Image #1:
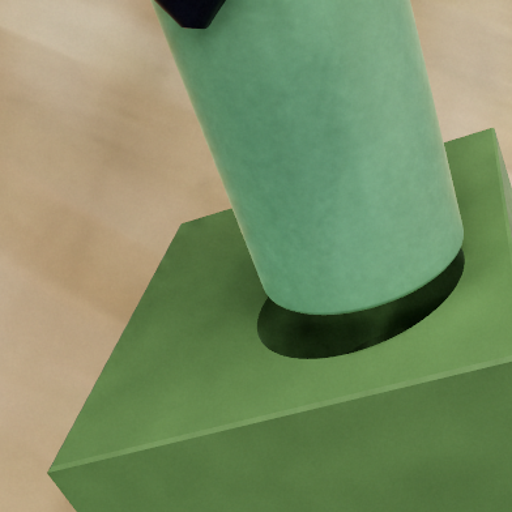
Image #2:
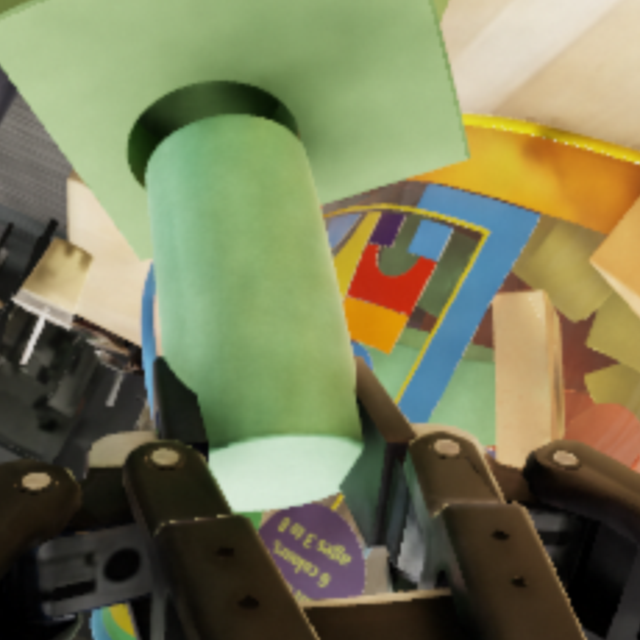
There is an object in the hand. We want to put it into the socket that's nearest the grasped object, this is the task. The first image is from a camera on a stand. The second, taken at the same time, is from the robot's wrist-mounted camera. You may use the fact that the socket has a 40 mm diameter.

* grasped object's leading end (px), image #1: x=363, y=257
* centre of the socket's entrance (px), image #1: x=358, y=288
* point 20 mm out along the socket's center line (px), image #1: x=317, y=193
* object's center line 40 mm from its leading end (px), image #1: x=294, y=39
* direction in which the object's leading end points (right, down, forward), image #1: [0.26, 0.80, 0.53]
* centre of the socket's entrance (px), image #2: x=214, y=150
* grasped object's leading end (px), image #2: x=226, y=171
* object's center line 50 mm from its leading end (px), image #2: x=254, y=365
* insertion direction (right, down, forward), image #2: [0.01, -0.79, 0.62]
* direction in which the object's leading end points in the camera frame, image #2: [-0.02, -0.83, 0.55]
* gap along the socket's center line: 5.0 mm
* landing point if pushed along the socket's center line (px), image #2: x=224, y=156
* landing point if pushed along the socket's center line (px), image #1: x=372, y=280
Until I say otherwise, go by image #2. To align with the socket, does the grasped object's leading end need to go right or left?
left
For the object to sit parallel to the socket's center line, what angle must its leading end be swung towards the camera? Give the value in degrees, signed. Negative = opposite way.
-4.8
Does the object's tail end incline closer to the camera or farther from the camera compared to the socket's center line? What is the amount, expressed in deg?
farther, 4.8°
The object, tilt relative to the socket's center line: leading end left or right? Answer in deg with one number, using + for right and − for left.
-0.6
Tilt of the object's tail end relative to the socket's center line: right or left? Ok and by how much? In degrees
right, 0.6°
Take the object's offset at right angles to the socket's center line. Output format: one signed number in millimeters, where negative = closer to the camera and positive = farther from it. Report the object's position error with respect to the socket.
2.1
